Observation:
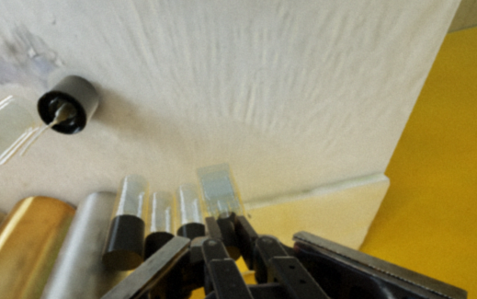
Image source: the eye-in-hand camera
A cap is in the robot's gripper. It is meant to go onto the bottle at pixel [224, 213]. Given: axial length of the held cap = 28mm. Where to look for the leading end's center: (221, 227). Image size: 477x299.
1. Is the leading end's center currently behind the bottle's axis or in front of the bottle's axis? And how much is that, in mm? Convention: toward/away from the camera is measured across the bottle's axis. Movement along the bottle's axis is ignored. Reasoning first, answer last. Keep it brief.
Leading end at (221, 227), bottle at (224, 213)
Gap along the axis ≈ 18.0 mm
Pushed straight on, it lands at (217, 210)
Its miss has a component of 4.5 px toward the viewer
Scale that way ≈ 0.75 px/mm
Offset = 4.5 / 0.75 = 6.0 mm
Final answer: In front, 6.0 mm
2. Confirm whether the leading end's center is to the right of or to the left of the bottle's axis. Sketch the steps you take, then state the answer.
Leading end at (221, 227), bottle at (224, 213)
Gap along the axis ≈ 18.0 mm
Pushed straight on, it lands at (217, 210)
Its miss has a component of 6.3 px to the left
Scale that way ≈ 1.15 px/mm
Offset = 6.3 / 1.15 = 5.5 mm
Final answer: Left
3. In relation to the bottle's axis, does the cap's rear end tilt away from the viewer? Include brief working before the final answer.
Leading end at (221, 227)
20 mm back along its center line: (226, 247)
If it were straight, that would be at (226, 249)
The difference has a component of 2.0 px toward the viewer
At about 0.76 px/mm, that's 2.0 / 0.76 = 2.6 mm
Its rear end leans asin(2.6 / 20) = 7° that way, so its leading end points away from the viewer
Final answer: No
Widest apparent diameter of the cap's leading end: 24 px
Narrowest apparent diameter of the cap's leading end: 17 px
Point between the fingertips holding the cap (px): (224, 228)
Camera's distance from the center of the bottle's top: 20.2 cm
